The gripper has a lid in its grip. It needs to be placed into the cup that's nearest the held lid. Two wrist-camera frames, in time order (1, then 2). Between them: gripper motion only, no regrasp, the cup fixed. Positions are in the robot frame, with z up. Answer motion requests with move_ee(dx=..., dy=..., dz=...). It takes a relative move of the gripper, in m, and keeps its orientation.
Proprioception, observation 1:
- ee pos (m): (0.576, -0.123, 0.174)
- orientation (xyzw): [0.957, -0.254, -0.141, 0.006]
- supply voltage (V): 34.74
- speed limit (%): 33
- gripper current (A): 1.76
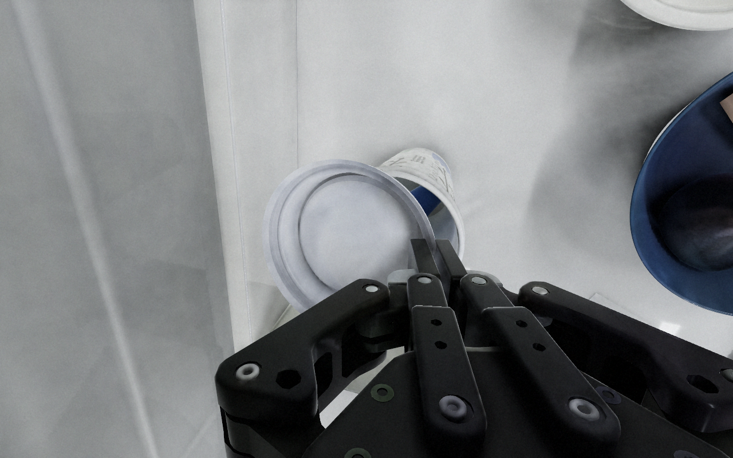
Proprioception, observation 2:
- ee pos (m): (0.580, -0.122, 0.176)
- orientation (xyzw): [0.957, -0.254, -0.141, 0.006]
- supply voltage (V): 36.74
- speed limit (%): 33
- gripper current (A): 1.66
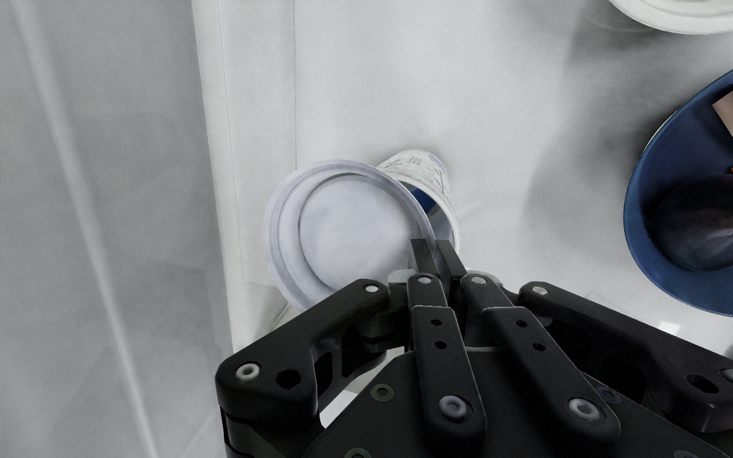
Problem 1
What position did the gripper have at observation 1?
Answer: (0.576, -0.123, 0.174)

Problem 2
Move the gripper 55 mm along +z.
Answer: move_ee(dx=0.000, dy=0.000, dz=0.055)
